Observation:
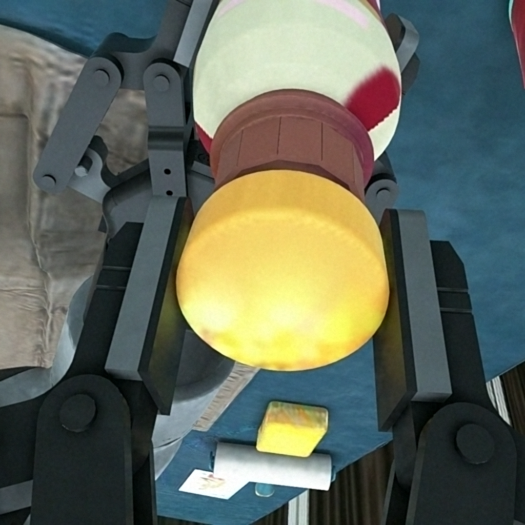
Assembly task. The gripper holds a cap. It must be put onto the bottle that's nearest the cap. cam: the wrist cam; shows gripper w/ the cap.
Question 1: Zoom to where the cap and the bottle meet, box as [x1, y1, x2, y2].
[160, 90, 430, 360]
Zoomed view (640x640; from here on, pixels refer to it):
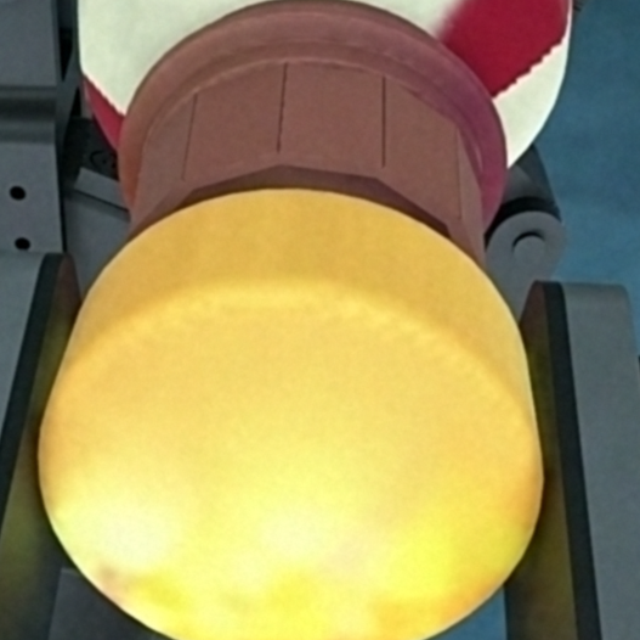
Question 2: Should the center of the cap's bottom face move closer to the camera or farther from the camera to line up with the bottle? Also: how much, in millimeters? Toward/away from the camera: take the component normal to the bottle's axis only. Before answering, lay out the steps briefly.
Leading end at (299, 376), bottle at (300, 298)
Gap along the axis ≈ 9.7 mm
Pushed straight on, it lands at (306, 296)
Its miss has a component of 2.9 px closer to the camera
Scale that way ≈ 7.66 px/mm
Offset = 2.9 / 7.66 = 0.4 mm
Answer: 0.4 mm farther
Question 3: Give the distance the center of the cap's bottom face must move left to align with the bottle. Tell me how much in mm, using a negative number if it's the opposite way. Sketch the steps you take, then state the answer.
Leading end at (299, 376), bottle at (300, 298)
Gap along the axis ≈ 9.7 mm
Pushed straight on, it lands at (306, 296)
Its miss has a component of 5.5 px right
Scale that way ≈ 10.93 px/mm
Offset = 5.5 / 10.93 = 0.5 mm
Answer: +0.5
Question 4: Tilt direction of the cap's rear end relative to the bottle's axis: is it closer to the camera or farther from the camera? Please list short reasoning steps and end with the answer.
Leading end at (299, 376)
10 mm back along its center line: (295, 452)
If it were straight, that would be at (292, 470)
The difference has a component of 16.0 px closer to the camera
At about 7.37 px/mm, that's 16.0 / 7.37 = 2.2 mm
Its rear end leans asin(2.2 / 10) = 13° that way, so its leading end points farther from the camera
Answer: closer
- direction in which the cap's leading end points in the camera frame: [0.08, -0.62, 0.78]
